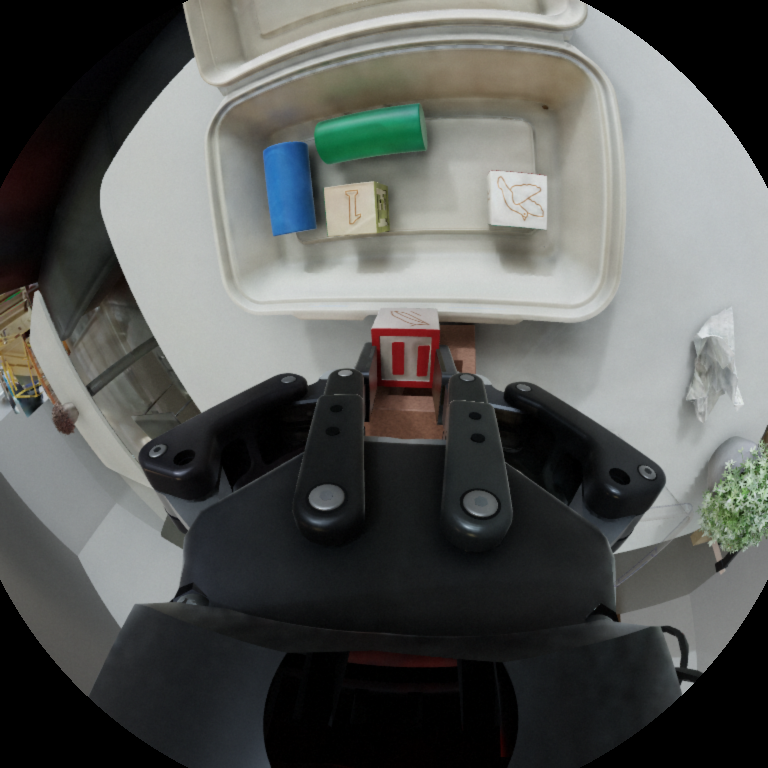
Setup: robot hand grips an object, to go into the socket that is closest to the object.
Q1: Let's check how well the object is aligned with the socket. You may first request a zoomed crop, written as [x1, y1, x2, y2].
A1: [290, 260, 480, 450]
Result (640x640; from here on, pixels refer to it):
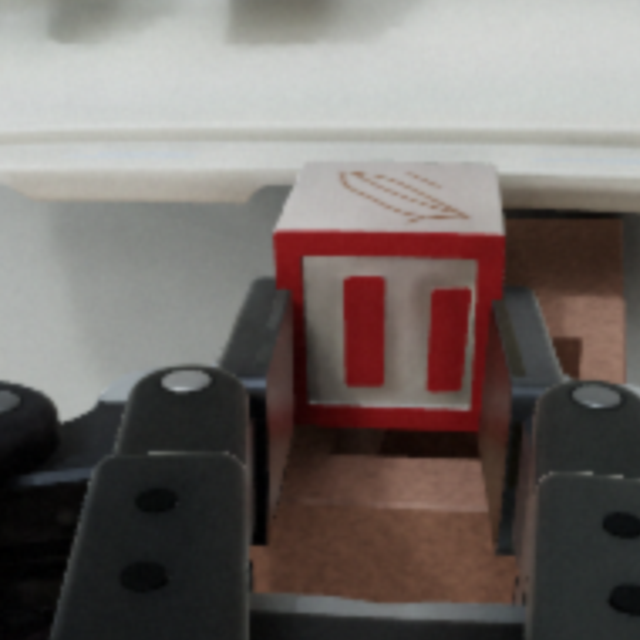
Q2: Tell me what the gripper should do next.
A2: Tilt the object's rear end 6° to the left, pivoting on its leading end. Roll it 8° clockwise, as seen from its rear end. Shift the object 11 mm to the right. Then guide it straight in.
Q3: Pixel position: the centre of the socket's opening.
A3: (466, 392)
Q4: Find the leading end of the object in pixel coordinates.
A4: (395, 376)
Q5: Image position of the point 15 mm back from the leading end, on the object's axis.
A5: (395, 287)
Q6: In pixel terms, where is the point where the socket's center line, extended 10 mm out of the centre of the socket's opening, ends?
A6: (462, 335)
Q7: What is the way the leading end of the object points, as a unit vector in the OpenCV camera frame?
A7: [0.04, 0.85, 0.53]
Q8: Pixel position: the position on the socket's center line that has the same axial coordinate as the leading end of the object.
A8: (464, 371)
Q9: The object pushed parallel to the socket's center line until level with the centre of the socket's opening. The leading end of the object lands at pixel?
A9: (397, 396)
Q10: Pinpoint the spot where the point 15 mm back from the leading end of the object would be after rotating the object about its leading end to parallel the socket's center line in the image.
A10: (384, 289)
